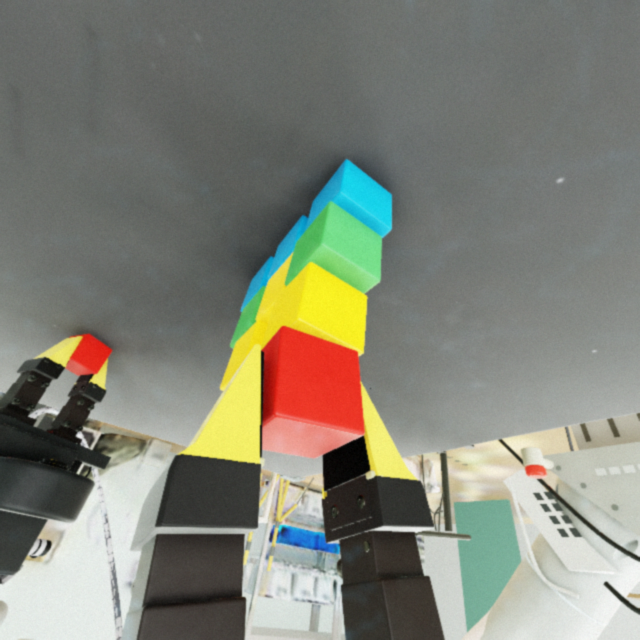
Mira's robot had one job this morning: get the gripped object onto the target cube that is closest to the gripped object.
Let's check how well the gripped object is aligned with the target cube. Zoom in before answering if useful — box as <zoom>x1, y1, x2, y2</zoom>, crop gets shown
<zoom>190, 230, 410, 450</zoom>
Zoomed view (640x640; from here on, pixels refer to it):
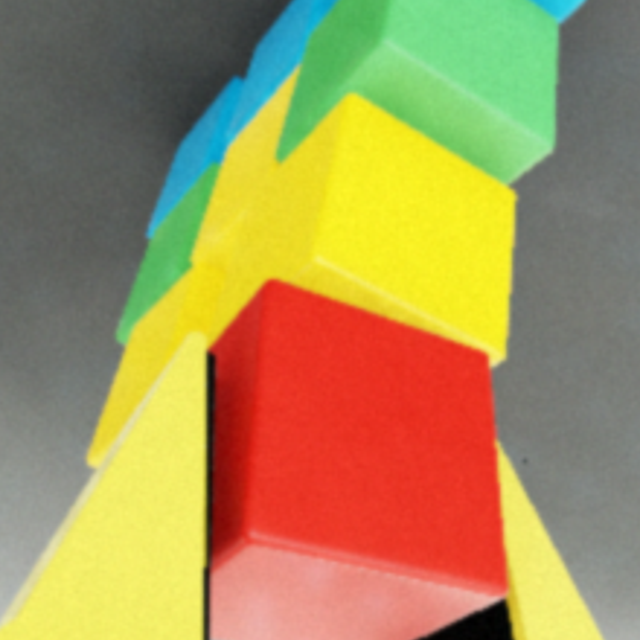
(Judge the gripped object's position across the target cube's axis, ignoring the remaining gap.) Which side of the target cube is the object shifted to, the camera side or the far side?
The camera side, 4.9 mm.
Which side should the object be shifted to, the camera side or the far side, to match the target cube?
The far side, 4.9 mm.
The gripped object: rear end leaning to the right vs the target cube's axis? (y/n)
yes
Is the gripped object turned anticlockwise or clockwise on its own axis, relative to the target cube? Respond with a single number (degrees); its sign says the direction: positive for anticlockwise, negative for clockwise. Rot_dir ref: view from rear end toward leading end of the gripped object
4
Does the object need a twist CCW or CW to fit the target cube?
It needs a 4° twist CW.
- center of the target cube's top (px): (348, 358)
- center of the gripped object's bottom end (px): (324, 371)
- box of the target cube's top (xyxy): [198, 257, 510, 436]
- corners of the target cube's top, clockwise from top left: (198, 355), (311, 257), (510, 361), (377, 436)
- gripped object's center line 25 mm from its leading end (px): (316, 568)
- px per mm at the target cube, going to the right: 7.5
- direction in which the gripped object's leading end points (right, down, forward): [0.00, -0.79, 0.62]
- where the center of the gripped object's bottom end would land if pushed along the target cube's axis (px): (331, 335)
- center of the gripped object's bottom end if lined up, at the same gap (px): (341, 394)
